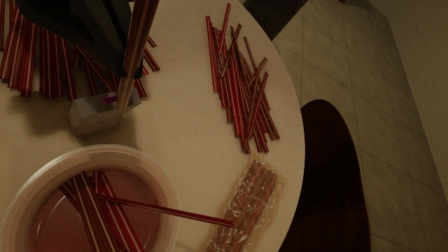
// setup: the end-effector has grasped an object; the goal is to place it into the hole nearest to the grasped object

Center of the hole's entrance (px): (111, 99)
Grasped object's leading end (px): (121, 107)
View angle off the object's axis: 18°
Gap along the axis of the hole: 3.7 mm
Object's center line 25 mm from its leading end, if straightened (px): (133, 99)
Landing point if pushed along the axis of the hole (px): (119, 108)
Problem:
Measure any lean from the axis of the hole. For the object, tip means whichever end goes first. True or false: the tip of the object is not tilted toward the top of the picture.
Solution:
True
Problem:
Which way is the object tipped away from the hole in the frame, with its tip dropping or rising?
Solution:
dropping
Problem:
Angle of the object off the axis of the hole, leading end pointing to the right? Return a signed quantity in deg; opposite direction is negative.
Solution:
9
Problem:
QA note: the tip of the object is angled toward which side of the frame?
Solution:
Right
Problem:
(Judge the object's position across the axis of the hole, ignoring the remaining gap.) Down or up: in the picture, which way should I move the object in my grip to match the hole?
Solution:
up
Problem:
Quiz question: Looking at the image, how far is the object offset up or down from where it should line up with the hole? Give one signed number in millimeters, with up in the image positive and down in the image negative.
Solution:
-4.9 mm
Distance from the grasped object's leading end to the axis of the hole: 7.1 mm
